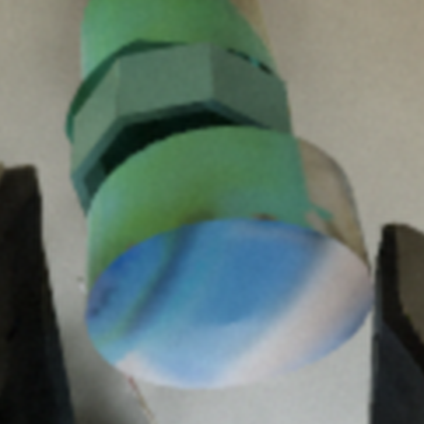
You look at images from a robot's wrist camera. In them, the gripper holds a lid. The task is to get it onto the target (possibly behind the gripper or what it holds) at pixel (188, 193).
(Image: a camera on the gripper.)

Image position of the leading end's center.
(218, 224)
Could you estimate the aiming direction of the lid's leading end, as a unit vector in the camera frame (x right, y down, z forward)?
[0.01, -0.81, 0.59]
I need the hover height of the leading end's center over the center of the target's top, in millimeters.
5.3
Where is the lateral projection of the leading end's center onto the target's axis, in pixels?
(189, 225)
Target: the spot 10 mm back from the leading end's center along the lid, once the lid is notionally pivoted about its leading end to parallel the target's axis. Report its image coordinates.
(222, 290)
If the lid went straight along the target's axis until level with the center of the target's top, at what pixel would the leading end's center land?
(216, 192)
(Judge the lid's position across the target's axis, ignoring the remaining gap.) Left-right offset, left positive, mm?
-3.3 mm
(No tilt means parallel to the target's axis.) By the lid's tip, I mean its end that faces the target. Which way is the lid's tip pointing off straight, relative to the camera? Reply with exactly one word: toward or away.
toward
